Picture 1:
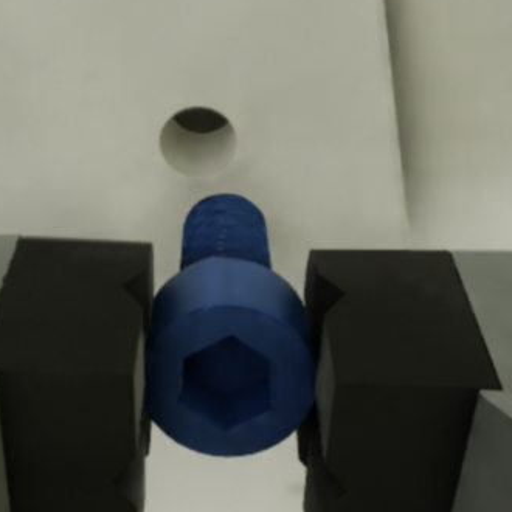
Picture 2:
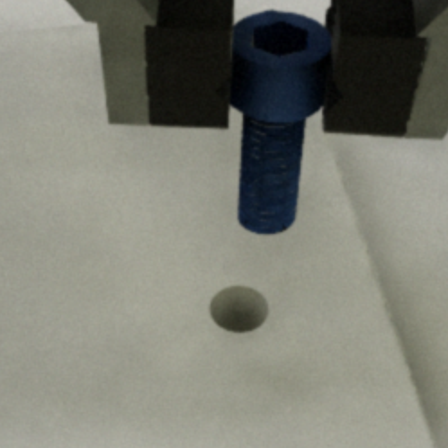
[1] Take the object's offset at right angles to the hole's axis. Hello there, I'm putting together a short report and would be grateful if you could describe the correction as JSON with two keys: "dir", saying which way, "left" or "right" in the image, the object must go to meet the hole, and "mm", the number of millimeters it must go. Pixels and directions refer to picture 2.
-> {"dir": "left", "mm": 3.3}
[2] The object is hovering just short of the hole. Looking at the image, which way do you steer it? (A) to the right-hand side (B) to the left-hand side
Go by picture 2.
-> B
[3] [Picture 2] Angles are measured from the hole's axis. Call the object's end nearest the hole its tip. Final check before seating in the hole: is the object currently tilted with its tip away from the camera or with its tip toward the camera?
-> It is tilted with its tip 6° toward the camera.
